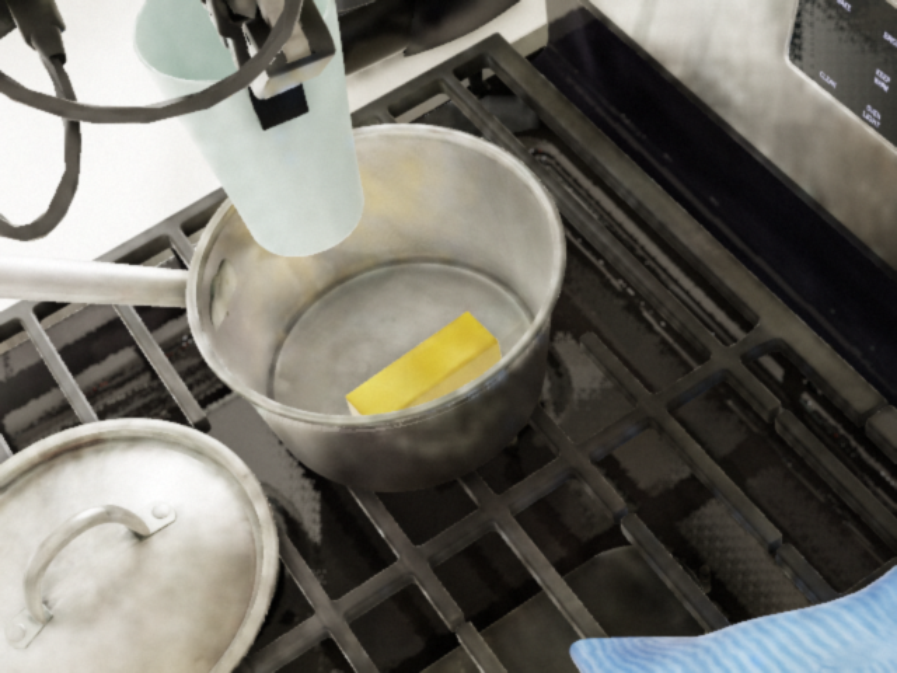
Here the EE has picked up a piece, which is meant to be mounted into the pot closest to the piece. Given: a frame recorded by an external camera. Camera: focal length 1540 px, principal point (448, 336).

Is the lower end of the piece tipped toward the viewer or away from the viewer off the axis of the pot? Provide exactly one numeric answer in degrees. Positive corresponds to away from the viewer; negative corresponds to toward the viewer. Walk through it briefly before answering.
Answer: Lower end at (308, 215)
50 mm back along its center line: (280, 142)
If it were straight, that would be at (284, 145)
The difference has a component of 4.6 px away from the viewer
At about 1.53 px/mm, that's 4.6 / 1.53 = 3.0 mm
Its top leans asin(3.0 / 50) = 3° that way, so its lower end points toward the viewer
=> -3
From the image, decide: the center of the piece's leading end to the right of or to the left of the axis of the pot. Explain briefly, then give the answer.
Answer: Lower end at (308, 215), pot at (373, 263)
Gap along the axis ≈ 34.5 mm
Pushed straight in, it lands at (322, 258)
Its miss has a component of 46.8 px to the left
Scale that way ≈ 1.98 px/mm
Offset = 46.8 / 1.98 = 23.6 mm
=> Left
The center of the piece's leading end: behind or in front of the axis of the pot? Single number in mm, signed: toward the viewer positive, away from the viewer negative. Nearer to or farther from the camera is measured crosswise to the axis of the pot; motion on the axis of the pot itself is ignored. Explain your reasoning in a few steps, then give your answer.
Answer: Lower end at (308, 215), pot at (373, 263)
Gap along the axis ≈ 34.5 mm
Pushed straight in, it lands at (322, 258)
Its miss has a component of 19.2 px away from the viewer
Scale that way ≈ 1.51 px/mm
Offset = 19.2 / 1.51 = 12.7 mm
=> -12.7
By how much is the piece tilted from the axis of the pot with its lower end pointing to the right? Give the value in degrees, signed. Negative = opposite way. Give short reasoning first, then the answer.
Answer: Lower end at (308, 215)
50 mm back along its center line: (280, 142)
If it were straight, that would be at (284, 145)
The difference has a component of 3.0 px to the left
At about 2.16 px/mm, that's 3.0 / 2.16 = 1.4 mm
Its top leans asin(1.4 / 50) = 2° that way, so its lower end points to the right
=> 2
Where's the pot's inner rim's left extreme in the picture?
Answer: (198, 317)
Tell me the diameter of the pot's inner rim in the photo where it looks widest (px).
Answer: 363 px
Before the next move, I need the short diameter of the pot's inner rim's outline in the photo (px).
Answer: 277 px
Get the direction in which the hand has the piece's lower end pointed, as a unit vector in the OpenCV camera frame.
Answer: [0.19, 0.62, 0.76]
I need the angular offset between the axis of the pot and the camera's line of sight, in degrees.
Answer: 40 degrees
